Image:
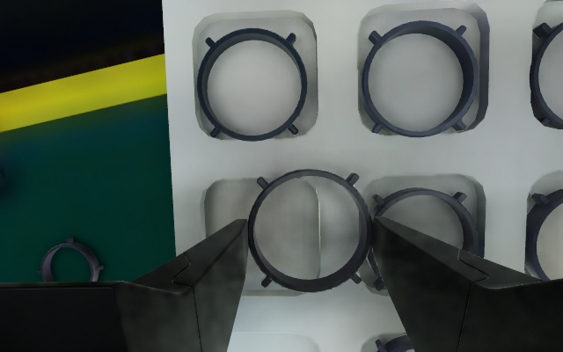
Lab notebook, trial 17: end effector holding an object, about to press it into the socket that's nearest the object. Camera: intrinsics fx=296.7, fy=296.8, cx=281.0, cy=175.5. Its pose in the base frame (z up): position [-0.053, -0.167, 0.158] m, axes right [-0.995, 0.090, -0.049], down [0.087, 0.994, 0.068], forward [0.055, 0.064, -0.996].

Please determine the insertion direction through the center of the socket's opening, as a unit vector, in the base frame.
[0.00, 0.00, -1.00]

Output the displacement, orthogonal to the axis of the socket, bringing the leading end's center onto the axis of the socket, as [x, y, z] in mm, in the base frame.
[21.0, 5.6, 0.0]

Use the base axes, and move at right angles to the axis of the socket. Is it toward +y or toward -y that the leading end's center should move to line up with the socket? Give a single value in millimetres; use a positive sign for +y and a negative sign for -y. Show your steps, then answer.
Move to the right ≈ -20.4 mm, along [-1.00, 0.09, 0.00]
Move toward the bottom of the picture ≈ 7.5 mm, along [0.09, 1.00, 0.00]
y: -20.4 × 0.09 + 7.5 × 1.0 = 5.7 mm
Final answer: 5.7

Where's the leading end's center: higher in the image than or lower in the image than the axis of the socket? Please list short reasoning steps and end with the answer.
Leading end at (308, 227), socket at (260, 237)
Gap along the axis ≈ 11.5 mm
Pushed straight in, it lands at (307, 221)
Its miss has a component of 17.1 px toward the top of the picture
Scale that way ≈ 2.28 px/mm
Offset = 17.1 / 2.28 = 7.5 mm
Final answer: higher

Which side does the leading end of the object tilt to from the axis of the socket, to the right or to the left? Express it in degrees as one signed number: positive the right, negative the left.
-3

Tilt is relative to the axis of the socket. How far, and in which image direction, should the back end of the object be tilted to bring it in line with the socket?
3° to the left

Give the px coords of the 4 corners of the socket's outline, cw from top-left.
(198, 178), (319, 176), (321, 296), (203, 296)

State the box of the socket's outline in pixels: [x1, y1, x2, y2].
[198, 176, 321, 296]

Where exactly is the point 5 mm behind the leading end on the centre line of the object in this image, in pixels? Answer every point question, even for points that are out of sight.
(309, 230)

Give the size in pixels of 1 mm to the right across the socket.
2.3

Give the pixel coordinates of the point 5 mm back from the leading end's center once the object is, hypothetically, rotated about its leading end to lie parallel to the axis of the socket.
(308, 230)
